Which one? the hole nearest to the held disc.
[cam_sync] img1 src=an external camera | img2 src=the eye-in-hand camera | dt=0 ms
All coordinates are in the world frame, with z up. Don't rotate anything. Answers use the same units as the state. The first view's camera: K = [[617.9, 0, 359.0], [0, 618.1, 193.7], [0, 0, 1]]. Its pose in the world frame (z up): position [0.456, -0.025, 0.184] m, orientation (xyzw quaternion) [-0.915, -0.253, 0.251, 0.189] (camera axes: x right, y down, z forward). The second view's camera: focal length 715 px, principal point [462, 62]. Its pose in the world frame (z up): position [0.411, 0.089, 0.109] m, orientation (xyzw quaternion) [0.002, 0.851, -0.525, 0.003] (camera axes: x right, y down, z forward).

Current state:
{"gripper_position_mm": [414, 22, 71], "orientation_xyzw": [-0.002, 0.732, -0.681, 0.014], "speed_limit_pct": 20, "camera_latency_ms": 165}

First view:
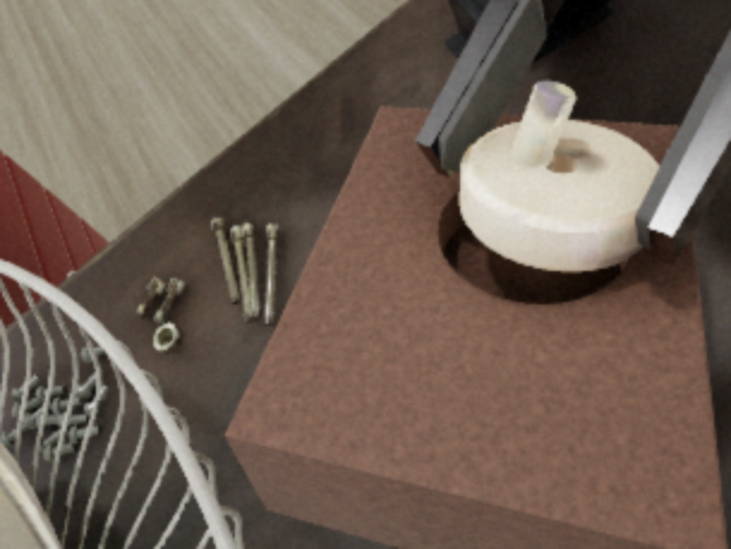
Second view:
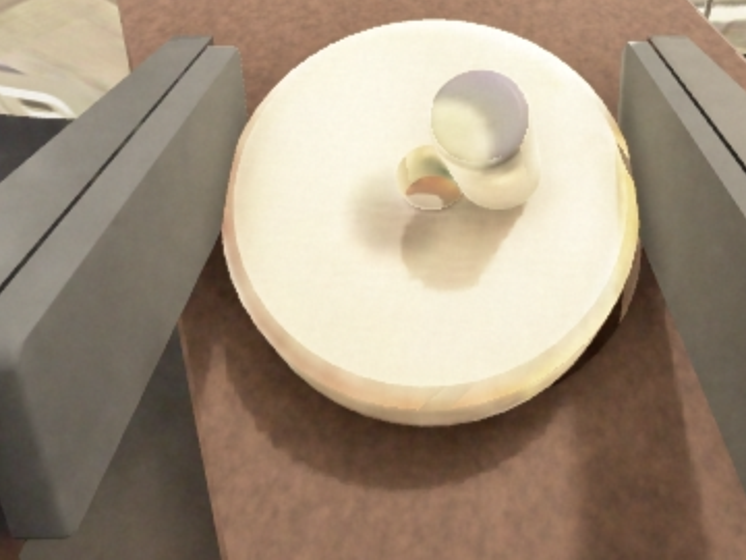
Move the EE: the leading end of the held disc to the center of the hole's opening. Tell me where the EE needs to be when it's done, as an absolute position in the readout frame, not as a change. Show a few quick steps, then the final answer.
Now at [414, 22, 71]
Move by [-3, -5, -4]
x: 414 - 3 = 411
y: 22 - 5 = 17
z: 71 - 4 = 67
So: [411, 17, 67]
